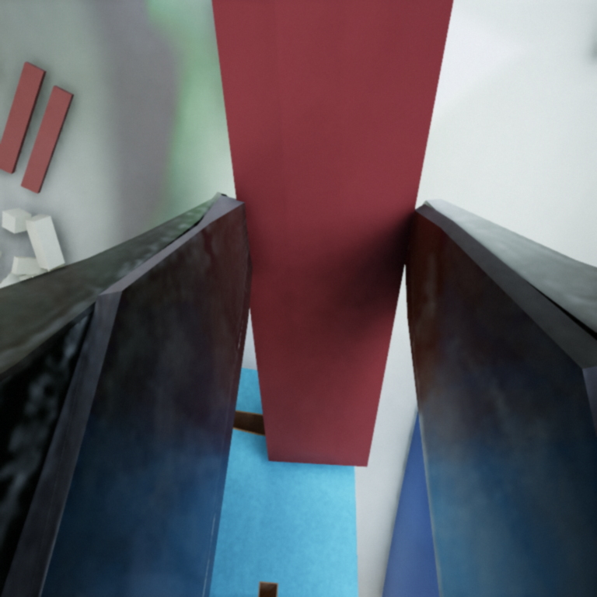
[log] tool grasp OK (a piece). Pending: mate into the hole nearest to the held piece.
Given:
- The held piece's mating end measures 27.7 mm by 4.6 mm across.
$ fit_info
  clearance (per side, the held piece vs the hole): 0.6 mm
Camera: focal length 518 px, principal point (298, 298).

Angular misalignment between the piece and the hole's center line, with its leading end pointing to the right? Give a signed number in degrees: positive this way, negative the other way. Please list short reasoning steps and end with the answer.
Leading end at (317, 457)
50 mm back along its center line: (319, 344)
If it were straight, that would be at (384, 369)
The difference has a component of 60.9 px to the left
At about 4.61 px/mm, that's 60.9 / 4.61 = 13.2 mm
Its tail end leans asin(13.2 / 50) = 15° that way, so its leading end points to the right
So: 15

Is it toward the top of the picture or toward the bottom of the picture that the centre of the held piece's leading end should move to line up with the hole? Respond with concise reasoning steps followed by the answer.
Leading end at (317, 457), hole at (279, 427)
Gap along the axis ≈ 5.7 mm
Pushed straight in, it lands at (312, 465)
Its miss has a component of 34.5 px toward the bottom of the picture
Scale that way ≈ 3.29 px/mm
Offset = 34.5 / 3.29 = 10.5 mm
So: Up

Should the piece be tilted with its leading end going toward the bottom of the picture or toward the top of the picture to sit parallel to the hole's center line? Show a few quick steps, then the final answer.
Leading end at (317, 457)
50 mm back along its center line: (319, 344)
If it were straight, that would be at (384, 369)
The difference has a component of 21.5 px toward the top of the picture
At about 4.13 px/mm, that's 21.5 / 4.13 = 5.2 mm
Its tail end leans asin(5.2 / 50) = 6° that way, so its leading end points toward the bottom of the picture
So: Up

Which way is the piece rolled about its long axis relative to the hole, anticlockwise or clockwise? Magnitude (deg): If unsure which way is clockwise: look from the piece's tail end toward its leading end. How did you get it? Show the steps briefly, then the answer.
Across its leading end, its midline runs from (269, 455) to (367, 460)
Matched to the hole, that would run from (269, 456) to (367, 458)
So it's rolled about 2° clockwise
So: 2° clockwise
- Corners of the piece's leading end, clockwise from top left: (270, 448), (366, 453), (367, 467), (268, 461)
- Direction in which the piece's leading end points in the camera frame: [0.02, 0.70, 0.72]
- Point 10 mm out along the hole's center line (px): (287, 412)
